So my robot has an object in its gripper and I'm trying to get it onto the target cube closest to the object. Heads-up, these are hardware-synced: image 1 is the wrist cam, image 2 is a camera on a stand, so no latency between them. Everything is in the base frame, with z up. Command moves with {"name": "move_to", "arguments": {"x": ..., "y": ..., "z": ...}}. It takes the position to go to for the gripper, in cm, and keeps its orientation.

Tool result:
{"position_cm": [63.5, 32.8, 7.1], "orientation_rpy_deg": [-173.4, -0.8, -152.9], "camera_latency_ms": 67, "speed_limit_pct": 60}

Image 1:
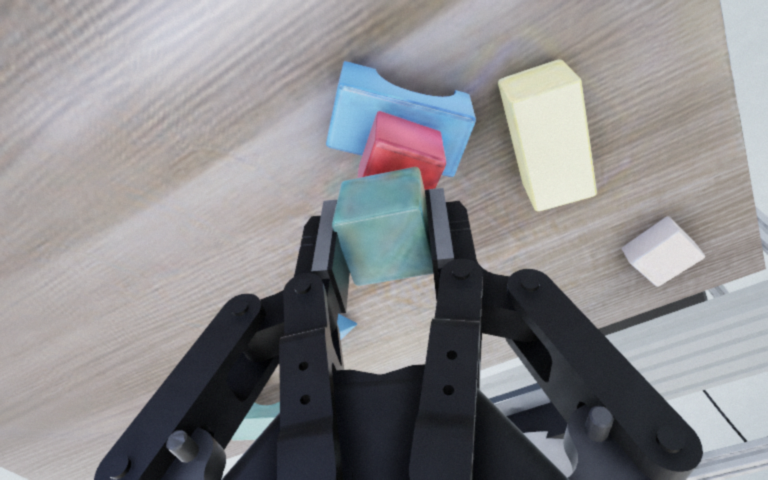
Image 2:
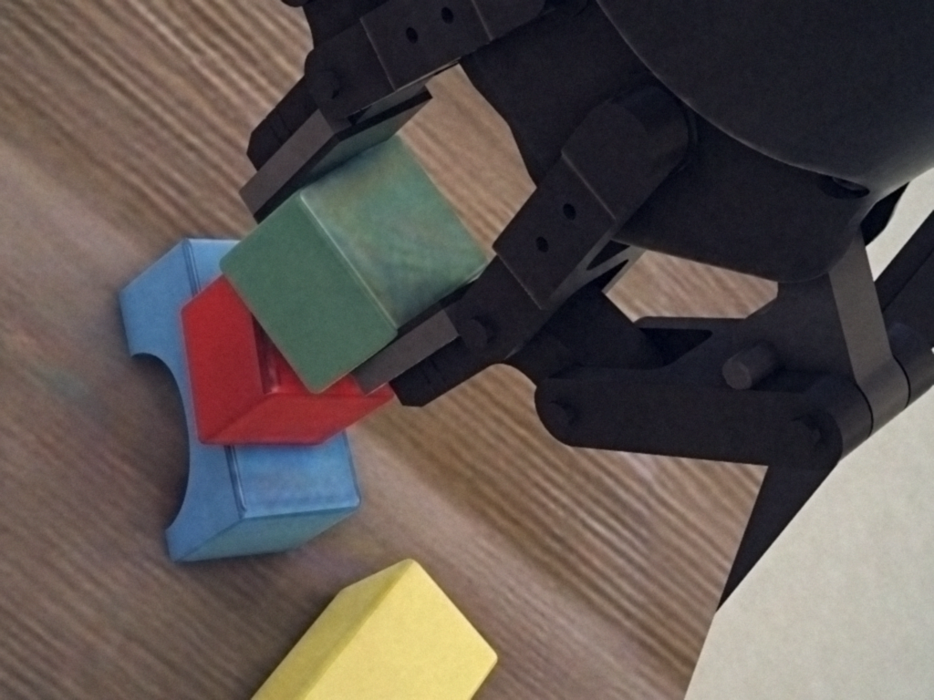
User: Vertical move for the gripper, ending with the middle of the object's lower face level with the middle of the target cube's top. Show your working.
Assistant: Now at [63.5, 32.8, 7.1]
Move by [0.0, 0.0, -0.7]
x: 63.5 + 0.0 = 63.5
y: 32.8 + 0.0 = 32.8
z: 7.1 - 0.7 = 6.4
Answer: {"name": "move_to", "arguments": {"x": 63.5, "y": 32.8, "z": 6.4}}

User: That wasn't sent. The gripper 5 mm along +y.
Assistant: {"name": "move_to", "arguments": {"x": 63.5, "y": 33.3, "z": 7.1}}
